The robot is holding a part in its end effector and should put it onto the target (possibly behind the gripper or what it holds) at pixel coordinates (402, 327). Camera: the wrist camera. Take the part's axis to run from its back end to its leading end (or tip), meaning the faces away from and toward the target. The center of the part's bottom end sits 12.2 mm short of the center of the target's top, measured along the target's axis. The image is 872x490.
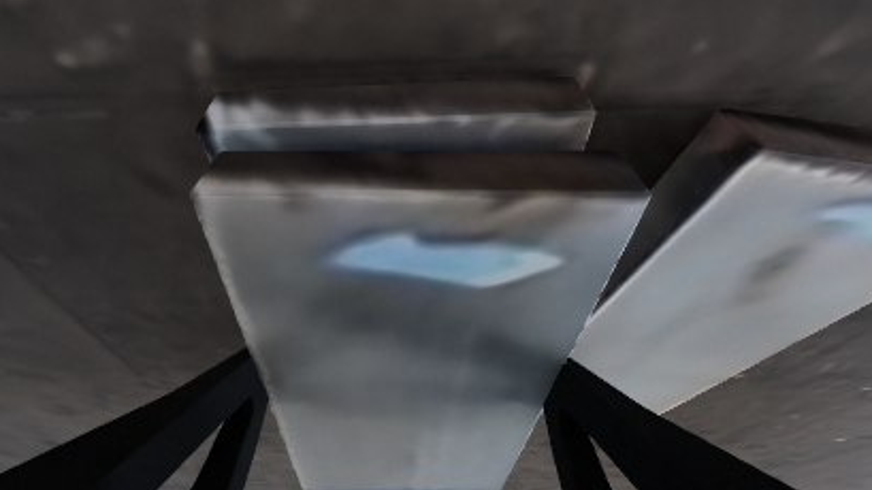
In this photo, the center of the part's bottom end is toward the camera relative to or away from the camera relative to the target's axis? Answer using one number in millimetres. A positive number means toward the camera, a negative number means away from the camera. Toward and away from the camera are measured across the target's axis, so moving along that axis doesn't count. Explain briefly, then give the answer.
Leading end at (404, 365), target at (402, 327)
Gap along the axis ≈ 12.2 mm
Pushed straight on, it lands at (404, 329)
Its miss has a component of 2.2 px away from the camera
Scale that way ≈ 1.51 px/mm
Offset = 2.2 / 1.51 = 1.5 mm
Answer: -1.5
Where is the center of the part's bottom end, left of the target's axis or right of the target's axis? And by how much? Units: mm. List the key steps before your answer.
Leading end at (404, 365), target at (402, 327)
Gap along the axis ≈ 12.2 mm
Pushed straight on, it lands at (404, 329)
Its miss has a component of 2.4 px right
Scale that way ≈ 3.04 px/mm
Offset = 2.4 / 3.04 = 0.8 mm
Answer: right, 0.8 mm
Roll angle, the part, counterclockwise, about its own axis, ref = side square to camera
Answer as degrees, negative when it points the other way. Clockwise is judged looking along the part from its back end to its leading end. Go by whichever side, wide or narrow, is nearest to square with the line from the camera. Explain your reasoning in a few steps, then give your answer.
Across its leading end, its midline runs from (279, 360) to (529, 369)
Square to the camera, that would run from (279, 361) to (530, 369)
So it's rolled about 0°
Answer: 0
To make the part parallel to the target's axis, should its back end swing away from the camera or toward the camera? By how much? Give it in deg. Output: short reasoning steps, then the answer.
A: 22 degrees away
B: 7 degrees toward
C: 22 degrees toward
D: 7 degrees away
If it were straight, the part would be seen about 66° from end-on
It's seen about 59° from end-on
Its back end leans 66 - 59 = 7° toward the camera, so its leading end points away from the camera
Answer: D
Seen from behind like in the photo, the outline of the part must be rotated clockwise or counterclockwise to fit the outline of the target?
counterclockwise
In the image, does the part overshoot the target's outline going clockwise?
Yes.
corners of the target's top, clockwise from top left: (179, 124), (601, 113), (494, 411), (325, 411)
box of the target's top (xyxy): [179, 113, 601, 411]
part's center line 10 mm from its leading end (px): (403, 396)
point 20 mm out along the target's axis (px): (401, 388)
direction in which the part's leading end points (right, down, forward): [0.03, -0.65, 0.76]
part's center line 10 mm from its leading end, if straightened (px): (403, 397)
